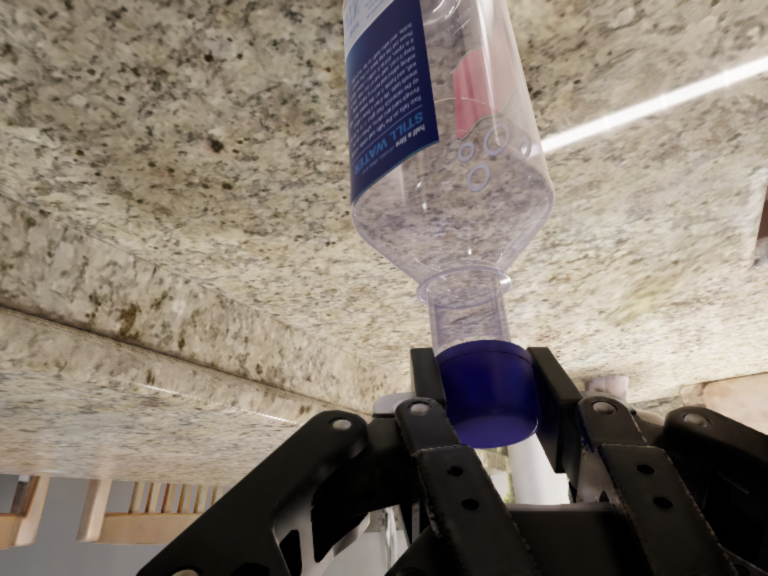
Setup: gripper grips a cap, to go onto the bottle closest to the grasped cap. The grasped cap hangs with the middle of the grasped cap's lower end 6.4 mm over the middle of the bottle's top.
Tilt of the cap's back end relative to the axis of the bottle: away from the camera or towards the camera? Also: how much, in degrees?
Towards, 12°
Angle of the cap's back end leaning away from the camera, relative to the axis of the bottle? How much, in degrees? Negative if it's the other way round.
-12
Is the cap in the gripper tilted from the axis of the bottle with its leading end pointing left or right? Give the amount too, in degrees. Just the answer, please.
0°
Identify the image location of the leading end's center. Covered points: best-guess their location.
[479, 365]
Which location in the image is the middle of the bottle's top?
[471, 348]
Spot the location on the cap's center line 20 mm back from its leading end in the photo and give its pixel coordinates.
[488, 426]
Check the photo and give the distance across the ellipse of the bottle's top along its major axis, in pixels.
79 px
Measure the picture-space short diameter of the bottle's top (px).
25 px
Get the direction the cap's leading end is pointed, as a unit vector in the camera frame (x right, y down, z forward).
[-0.01, -0.80, 0.60]
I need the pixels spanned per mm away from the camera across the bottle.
1.0
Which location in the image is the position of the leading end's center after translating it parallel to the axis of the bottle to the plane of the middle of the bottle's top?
[476, 345]
